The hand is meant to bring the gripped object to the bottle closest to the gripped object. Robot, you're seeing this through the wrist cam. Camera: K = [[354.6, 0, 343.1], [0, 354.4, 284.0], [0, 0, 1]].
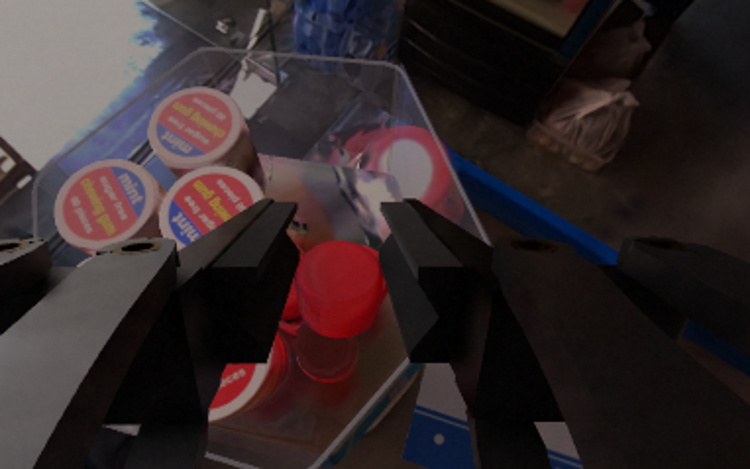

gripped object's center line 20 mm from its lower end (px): (339, 267)
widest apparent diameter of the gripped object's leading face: 80 px
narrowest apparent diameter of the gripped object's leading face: 66 px
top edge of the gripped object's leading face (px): (339, 272)
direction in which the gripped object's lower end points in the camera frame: [-0.01, 0.61, 0.79]
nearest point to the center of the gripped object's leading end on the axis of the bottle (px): (321, 339)
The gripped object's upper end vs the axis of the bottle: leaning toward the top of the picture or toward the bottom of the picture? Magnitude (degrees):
up, 22°
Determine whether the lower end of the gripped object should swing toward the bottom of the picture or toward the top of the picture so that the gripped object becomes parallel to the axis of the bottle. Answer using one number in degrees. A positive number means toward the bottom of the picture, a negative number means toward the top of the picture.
-22
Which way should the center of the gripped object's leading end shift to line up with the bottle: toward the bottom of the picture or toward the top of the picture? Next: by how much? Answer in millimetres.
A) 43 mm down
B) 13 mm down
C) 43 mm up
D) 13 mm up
B
